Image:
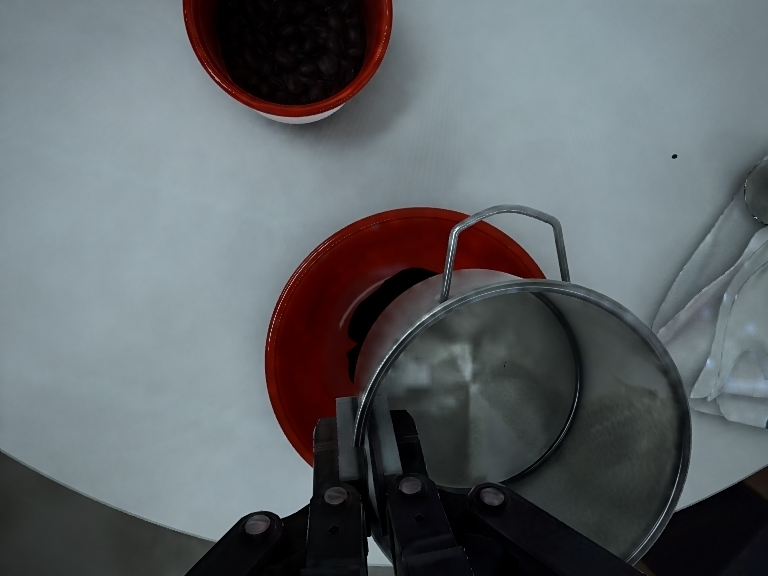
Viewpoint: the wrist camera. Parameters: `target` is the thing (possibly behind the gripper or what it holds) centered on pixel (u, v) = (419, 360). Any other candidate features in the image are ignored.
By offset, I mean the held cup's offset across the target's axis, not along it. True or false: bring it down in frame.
True
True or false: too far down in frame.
False
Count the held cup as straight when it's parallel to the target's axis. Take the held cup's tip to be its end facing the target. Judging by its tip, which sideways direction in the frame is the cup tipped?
Right
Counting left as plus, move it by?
3.6 mm
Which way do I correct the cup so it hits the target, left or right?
left
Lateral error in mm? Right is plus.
3.6 mm
